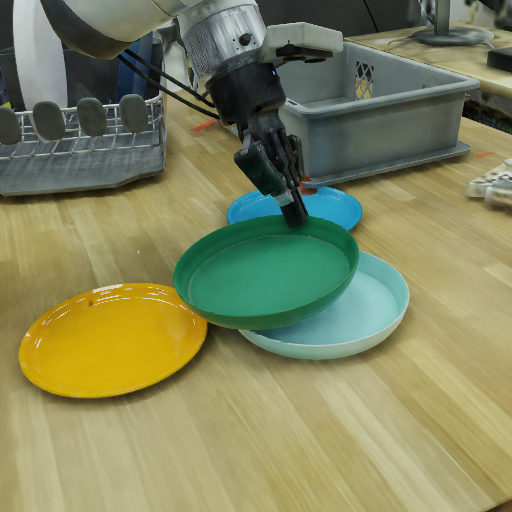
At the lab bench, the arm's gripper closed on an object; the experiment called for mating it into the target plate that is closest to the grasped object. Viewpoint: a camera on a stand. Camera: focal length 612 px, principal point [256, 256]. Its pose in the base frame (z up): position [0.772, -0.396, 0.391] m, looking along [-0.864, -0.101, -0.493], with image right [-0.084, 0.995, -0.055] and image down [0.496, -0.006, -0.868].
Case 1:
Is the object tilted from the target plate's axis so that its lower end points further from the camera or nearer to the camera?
Further
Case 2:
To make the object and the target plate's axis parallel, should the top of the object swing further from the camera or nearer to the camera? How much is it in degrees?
Further, 2°
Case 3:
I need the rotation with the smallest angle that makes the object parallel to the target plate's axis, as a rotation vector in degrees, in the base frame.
[-6, -2, 0]
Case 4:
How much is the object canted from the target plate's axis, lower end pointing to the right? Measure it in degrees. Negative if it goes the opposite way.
6
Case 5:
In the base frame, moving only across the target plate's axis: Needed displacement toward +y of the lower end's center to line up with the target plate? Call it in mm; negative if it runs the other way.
46
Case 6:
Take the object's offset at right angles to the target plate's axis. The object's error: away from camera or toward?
Away from the camera.
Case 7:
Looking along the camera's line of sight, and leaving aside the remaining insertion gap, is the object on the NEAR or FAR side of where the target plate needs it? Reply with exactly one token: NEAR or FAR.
FAR
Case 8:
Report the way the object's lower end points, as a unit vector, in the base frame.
[-0.03, 0.11, -0.99]
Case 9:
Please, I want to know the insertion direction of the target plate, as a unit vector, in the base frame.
[0.00, 0.00, -1.00]
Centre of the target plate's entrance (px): [314, 288]
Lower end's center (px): [268, 278]
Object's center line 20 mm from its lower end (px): [265, 261]
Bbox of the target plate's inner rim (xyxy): [224, 245, 406, 344]
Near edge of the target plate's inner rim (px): [319, 344]
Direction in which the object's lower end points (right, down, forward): [0.16, 0.85, 0.51]
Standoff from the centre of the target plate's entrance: 11 mm
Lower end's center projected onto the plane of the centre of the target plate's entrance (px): [268, 287]
